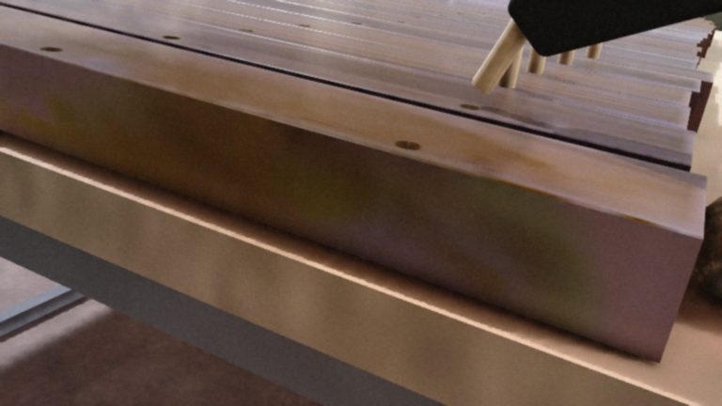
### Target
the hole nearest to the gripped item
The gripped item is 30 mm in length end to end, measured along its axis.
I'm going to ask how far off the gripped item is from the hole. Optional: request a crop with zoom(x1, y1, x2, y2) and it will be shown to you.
zoom(420, 0, 550, 130)
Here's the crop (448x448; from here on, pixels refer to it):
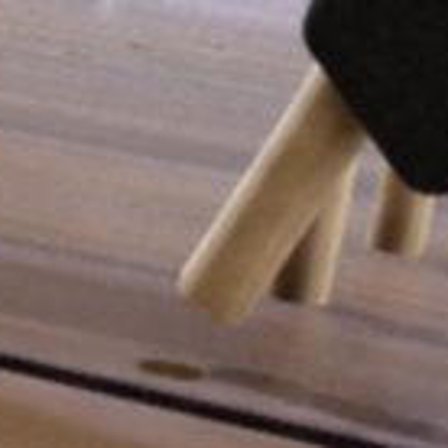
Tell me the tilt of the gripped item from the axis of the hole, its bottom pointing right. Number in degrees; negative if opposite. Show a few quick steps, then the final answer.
Bottom at (207, 306)
10 mm back along its center line: (285, 189)
If it were straight, that would be at (235, 165)
The difference has a component of 53.1 px right
At about 14.47 px/mm, that's 53.1 / 14.47 = 3.7 mm
Its tail end leans asin(3.7 / 10) = 22° that way, so its bottom points left
Final answer: -22
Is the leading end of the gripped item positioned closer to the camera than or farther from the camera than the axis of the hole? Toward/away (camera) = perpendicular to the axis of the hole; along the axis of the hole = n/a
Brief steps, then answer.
Bottom at (207, 306), hole at (173, 370)
Gap along the axis ≈ 4.1 mm
Pushed straight in, it lands at (196, 361)
Its miss has a component of 12.6 px farther from the camera
Scale that way ≈ 2.8 px/mm
Offset = 12.6 / 2.8 = 4.5 mm
Final answer: Farther
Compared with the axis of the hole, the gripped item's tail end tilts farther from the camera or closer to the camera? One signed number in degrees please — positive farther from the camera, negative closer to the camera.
-10
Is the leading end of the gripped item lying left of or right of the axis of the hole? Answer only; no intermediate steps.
Right
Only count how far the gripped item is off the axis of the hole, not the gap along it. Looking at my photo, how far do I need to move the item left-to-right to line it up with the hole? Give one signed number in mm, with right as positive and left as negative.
-1.5 mm
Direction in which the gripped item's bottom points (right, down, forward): [-0.44, 0.72, 0.54]
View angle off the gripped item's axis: 71°
